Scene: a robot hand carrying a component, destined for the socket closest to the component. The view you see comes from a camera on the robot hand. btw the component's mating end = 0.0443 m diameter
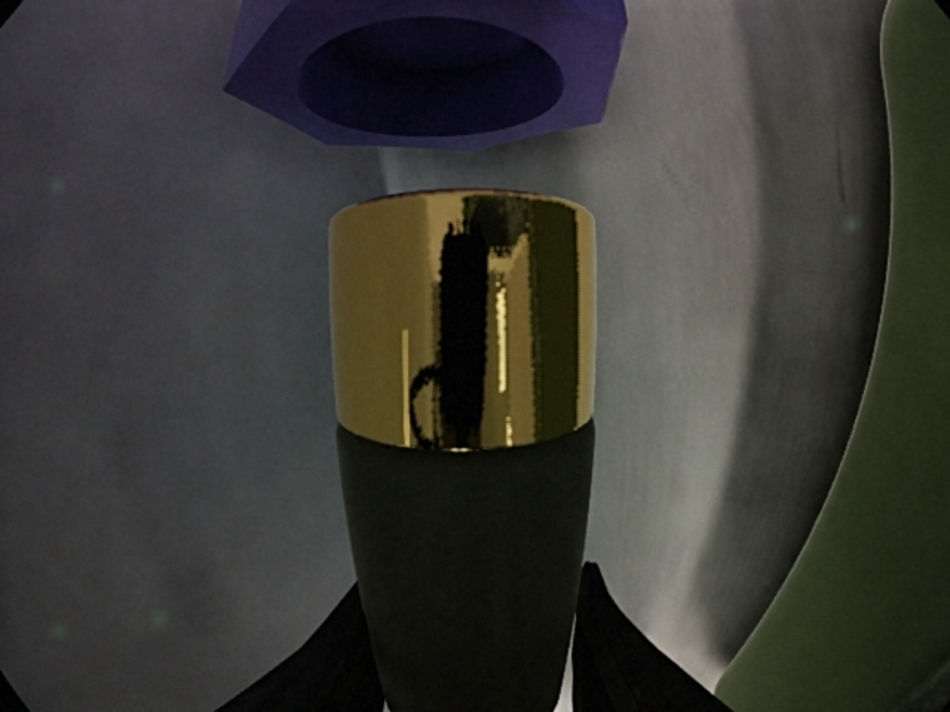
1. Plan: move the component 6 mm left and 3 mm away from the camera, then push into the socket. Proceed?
Yes. It's already straight, so go ahead.
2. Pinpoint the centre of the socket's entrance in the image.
(429, 92)
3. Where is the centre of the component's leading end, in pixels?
(462, 218)
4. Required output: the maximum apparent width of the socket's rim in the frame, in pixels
268 px
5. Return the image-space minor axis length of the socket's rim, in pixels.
120 px
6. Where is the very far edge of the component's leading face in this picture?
(457, 237)
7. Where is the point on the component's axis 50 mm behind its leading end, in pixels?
(466, 495)
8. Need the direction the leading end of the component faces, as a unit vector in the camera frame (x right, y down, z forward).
[-0.01, -0.99, -0.15]
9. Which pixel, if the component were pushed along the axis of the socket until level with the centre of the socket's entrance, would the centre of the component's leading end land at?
(462, 85)
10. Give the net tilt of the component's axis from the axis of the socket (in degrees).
1°
